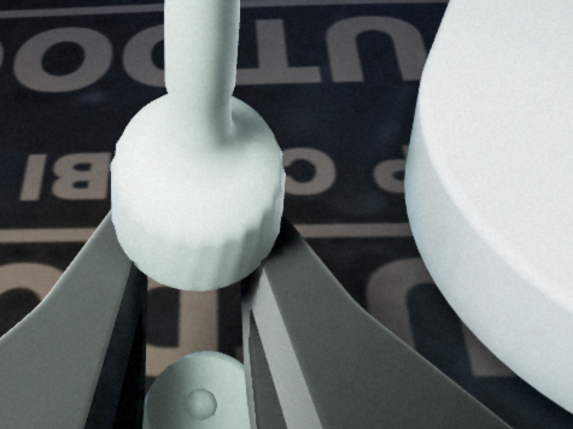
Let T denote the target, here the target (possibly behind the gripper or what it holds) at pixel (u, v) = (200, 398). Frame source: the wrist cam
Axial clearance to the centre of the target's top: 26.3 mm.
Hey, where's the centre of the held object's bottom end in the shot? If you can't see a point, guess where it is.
(196, 211)

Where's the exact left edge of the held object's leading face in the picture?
(111, 215)

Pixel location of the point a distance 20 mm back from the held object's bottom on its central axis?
(199, 116)

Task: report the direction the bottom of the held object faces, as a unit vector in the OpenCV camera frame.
[0.03, 0.53, 0.85]

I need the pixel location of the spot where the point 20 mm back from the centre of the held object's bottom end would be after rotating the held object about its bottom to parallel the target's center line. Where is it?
(186, 71)

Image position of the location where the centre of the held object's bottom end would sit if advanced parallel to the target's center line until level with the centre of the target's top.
(205, 344)

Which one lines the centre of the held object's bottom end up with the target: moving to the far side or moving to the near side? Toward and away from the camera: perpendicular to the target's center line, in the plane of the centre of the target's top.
Near side

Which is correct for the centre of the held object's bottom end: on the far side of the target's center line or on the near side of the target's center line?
Far side

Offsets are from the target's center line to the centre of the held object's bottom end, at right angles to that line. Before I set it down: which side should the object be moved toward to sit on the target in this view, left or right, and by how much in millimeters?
Left, 1.1 millimeters

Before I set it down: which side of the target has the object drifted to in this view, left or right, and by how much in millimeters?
Right, 1.1 millimeters

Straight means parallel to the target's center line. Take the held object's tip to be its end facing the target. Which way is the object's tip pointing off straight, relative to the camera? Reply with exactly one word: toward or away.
away

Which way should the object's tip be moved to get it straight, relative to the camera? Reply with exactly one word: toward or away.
toward

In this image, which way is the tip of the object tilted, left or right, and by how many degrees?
Left, 2 degrees

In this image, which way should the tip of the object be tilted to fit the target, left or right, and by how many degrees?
Right, 2 degrees
